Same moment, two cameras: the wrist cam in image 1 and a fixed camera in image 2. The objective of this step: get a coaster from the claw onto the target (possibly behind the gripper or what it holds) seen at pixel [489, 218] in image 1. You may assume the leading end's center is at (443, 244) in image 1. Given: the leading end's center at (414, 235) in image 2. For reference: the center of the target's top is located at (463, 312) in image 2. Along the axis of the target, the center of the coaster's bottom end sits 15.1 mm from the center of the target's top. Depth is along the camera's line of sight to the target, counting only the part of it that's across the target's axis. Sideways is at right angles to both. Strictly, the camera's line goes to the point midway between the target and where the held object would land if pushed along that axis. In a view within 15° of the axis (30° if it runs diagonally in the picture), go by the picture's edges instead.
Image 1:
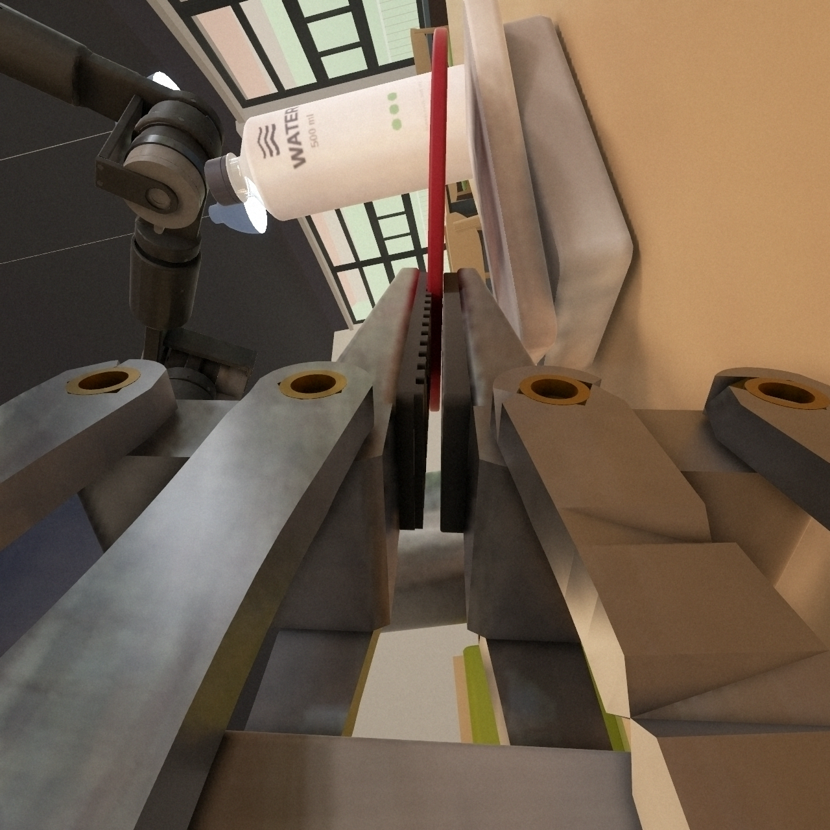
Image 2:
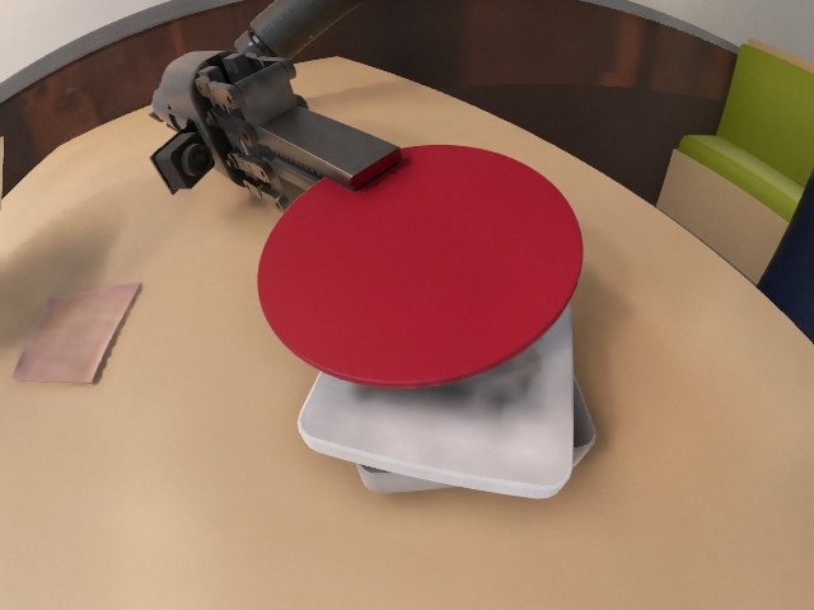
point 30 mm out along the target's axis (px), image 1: (393, 239)
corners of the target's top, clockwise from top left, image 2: (399, 214), (565, 236), (573, 494), (286, 434)
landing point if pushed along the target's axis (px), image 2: (415, 277)
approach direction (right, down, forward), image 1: [0.98, -0.16, -0.12]
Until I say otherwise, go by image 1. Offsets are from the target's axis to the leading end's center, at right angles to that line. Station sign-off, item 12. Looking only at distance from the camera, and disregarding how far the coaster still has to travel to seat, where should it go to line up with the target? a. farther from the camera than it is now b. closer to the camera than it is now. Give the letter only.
a
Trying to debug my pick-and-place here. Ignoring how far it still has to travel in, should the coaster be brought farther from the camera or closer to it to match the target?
Farther
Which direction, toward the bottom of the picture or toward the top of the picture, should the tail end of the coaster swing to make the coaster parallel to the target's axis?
down
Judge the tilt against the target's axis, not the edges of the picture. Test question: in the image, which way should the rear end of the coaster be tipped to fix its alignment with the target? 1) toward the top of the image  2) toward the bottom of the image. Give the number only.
2
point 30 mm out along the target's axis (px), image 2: (470, 218)
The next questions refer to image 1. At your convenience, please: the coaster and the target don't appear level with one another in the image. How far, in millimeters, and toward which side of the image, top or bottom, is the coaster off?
Toward the bottom, 4.2 mm
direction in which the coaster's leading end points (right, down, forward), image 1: [1.00, 0.02, -0.05]
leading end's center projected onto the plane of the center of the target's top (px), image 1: (498, 232)
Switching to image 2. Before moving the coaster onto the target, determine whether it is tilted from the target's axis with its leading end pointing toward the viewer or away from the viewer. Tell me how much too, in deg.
9° away
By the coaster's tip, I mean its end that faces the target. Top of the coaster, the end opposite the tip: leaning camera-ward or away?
Camera-ward
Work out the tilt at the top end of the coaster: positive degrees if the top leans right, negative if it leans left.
-6°
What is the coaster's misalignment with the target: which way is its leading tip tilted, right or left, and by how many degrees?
Right, 6 degrees
